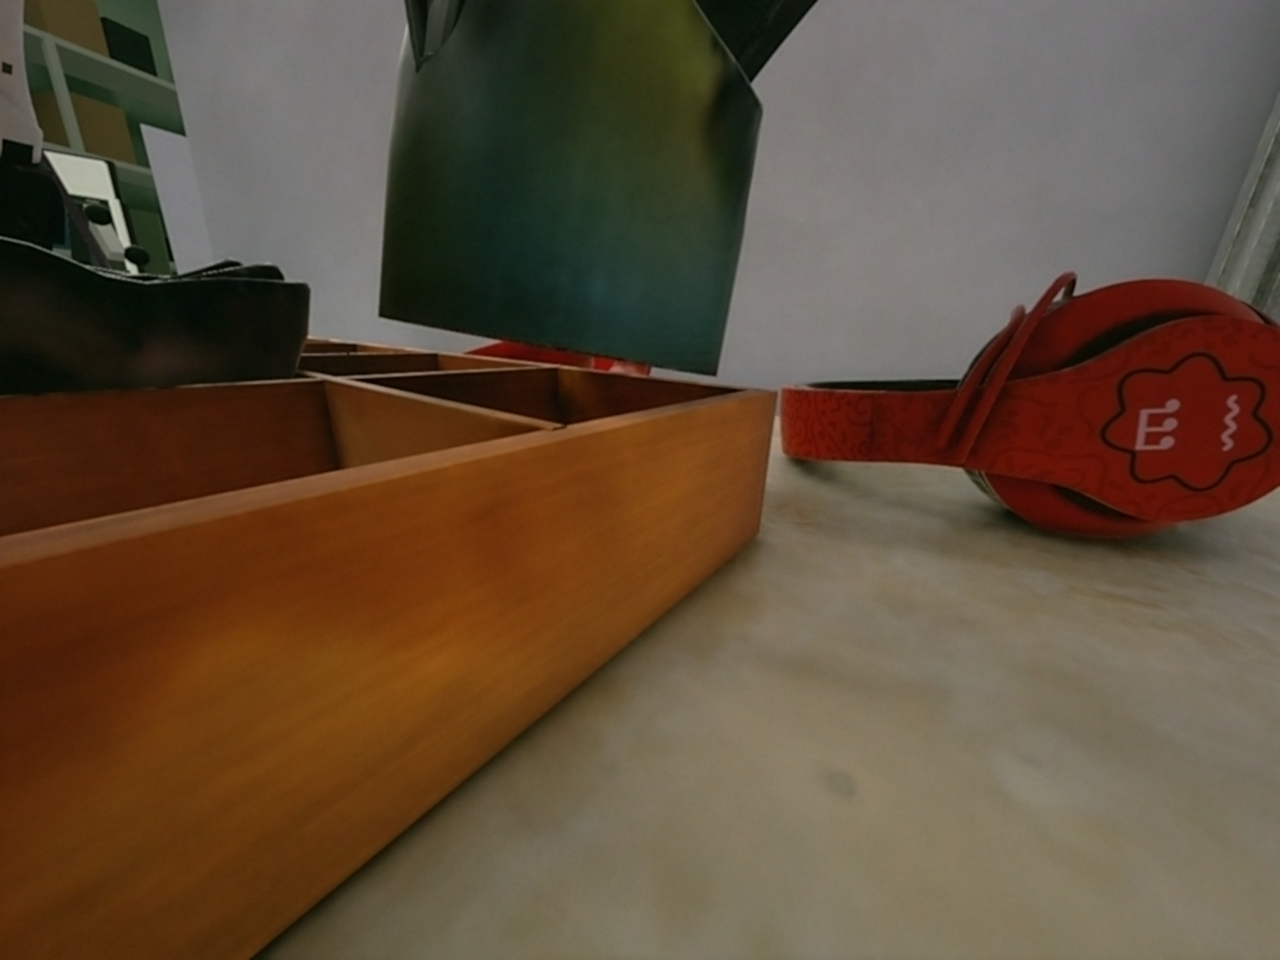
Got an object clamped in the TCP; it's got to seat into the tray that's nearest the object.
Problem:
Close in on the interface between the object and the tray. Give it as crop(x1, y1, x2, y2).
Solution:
crop(150, 0, 930, 780)
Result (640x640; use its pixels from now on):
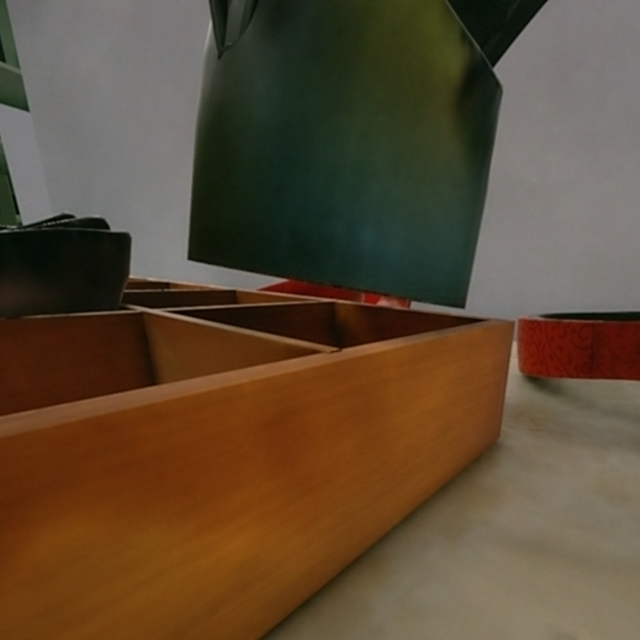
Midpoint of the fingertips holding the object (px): [363, 117]
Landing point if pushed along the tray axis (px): [335, 315]
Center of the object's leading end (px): [335, 289]
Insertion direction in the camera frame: [-0.05, 0.95, 0.31]
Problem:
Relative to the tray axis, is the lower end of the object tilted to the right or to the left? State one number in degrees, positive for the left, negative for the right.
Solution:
8
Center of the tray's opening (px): [334, 316]
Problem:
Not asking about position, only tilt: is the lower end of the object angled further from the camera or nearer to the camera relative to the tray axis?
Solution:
Nearer
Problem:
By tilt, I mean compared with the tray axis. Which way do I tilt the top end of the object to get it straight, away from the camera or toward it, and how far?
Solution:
Toward the camera, 5 degrees
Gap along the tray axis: 9.0 mm
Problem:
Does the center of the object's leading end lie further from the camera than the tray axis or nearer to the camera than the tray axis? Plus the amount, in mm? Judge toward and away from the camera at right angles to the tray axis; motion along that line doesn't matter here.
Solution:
Unclear from this view: somewhere between 7.0 mm nearer and 5.0 mm further. I'd look again from closer, or from another side.
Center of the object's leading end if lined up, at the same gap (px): [334, 289]
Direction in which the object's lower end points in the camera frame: [-0.17, 0.96, 0.21]
